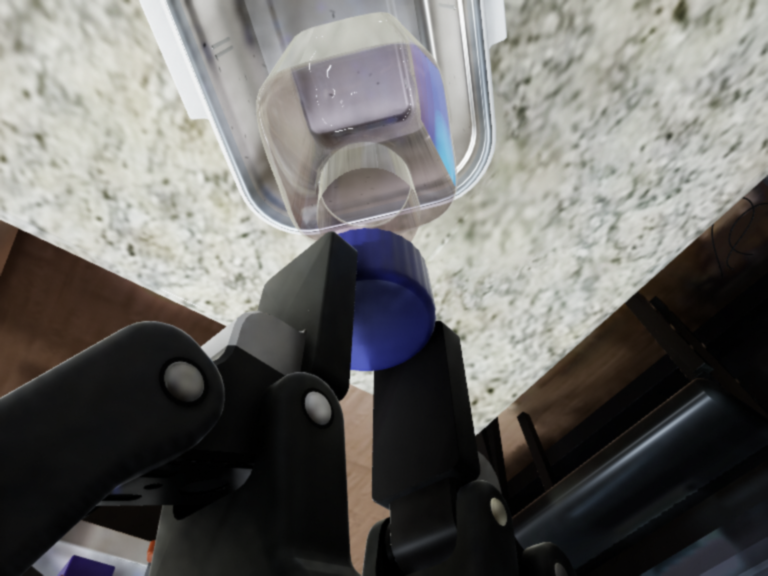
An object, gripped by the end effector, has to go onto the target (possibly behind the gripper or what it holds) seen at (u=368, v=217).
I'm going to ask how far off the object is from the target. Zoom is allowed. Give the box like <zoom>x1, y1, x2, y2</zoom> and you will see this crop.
<zoom>200, 100, 460, 360</zoom>
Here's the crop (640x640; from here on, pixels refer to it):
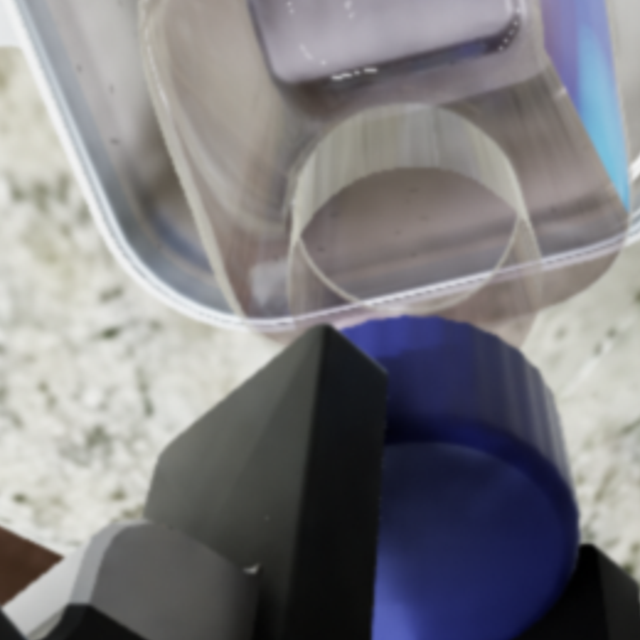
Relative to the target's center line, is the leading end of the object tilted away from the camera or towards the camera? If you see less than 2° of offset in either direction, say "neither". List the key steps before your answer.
If it were straight, the object would be seen about 32° from end-on
It's seen about 37° from end-on
Its tail end leans 37 - 32 = 5° away from the camera, so its leading end points towards the camera
Answer: Towards
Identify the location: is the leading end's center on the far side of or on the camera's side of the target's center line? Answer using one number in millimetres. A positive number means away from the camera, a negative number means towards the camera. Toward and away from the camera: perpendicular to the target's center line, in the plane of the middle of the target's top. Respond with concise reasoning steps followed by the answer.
Leading end at (408, 448), target at (415, 289)
Gap along the axis ≈ 8.6 mm
Pushed straight on, it lands at (405, 405)
Its miss has a component of 114.6 px away from the camera
Scale that way ≈ 8.64 px/mm
Offset = 114.6 / 8.64 = 13.3 mm
Answer: 13.3
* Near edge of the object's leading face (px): (395, 315)
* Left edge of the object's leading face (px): (253, 462)
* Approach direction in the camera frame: [-0.07, -0.54, 0.84]
